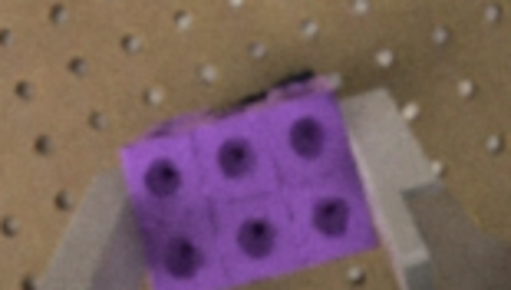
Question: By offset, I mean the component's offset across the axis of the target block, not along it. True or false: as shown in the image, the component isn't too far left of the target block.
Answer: False

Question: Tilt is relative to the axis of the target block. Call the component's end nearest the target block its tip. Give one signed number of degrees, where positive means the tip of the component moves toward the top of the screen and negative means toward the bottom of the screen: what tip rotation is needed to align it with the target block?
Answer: -3

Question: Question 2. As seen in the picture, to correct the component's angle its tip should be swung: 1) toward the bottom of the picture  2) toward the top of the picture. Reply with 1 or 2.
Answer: 1

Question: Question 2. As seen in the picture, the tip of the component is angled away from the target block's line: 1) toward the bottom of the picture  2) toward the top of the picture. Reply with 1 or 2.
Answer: 2

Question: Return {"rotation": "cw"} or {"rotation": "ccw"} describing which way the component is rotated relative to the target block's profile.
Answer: {"rotation": "cw"}

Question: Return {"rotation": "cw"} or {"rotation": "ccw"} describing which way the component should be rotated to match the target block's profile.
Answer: {"rotation": "ccw"}
